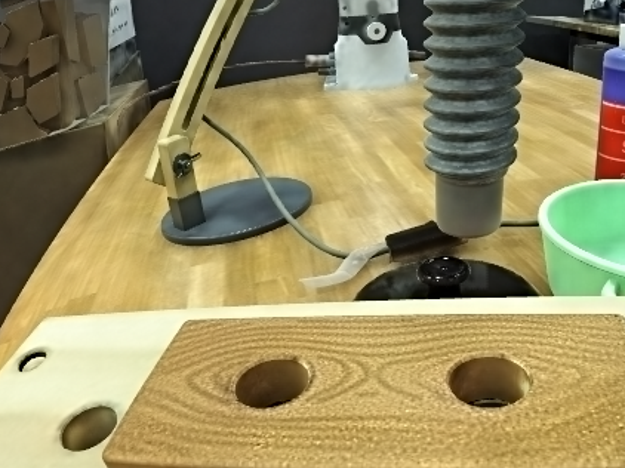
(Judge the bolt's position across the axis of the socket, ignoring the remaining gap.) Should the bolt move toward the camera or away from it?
away

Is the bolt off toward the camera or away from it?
toward

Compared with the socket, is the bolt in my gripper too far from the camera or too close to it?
It's too close to the camera.

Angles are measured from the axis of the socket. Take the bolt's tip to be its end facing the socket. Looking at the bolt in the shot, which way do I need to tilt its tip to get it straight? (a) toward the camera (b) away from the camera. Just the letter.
a

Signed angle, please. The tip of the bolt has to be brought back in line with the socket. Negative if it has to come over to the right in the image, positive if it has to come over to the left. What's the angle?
-2°

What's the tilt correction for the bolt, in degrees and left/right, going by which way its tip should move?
2° right

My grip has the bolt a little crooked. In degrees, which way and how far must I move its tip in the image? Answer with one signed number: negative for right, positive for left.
-2°

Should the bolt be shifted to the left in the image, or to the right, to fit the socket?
It should be shifted to the right.
